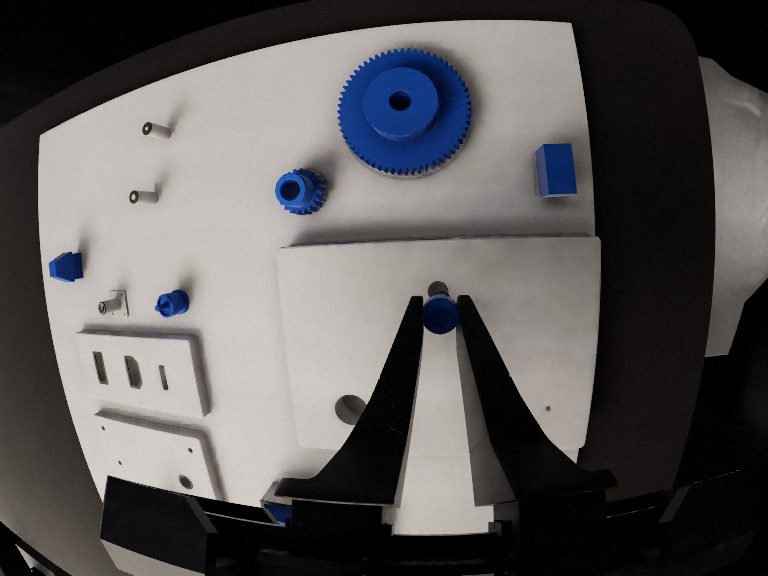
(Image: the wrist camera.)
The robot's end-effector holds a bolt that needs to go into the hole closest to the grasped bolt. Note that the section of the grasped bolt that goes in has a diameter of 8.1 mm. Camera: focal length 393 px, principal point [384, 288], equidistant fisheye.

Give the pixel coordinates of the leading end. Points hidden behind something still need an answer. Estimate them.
[441, 301]
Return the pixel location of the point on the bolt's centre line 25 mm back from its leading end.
[440, 314]
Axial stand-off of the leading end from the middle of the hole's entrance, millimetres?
Can't tell exactly when looking along the axis: probably 0 to 16 mm. A side view would help.
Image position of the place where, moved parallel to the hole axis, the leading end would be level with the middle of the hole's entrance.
[442, 295]
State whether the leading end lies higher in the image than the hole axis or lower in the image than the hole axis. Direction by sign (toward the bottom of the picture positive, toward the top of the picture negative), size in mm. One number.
1.9
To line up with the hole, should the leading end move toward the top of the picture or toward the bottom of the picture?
up
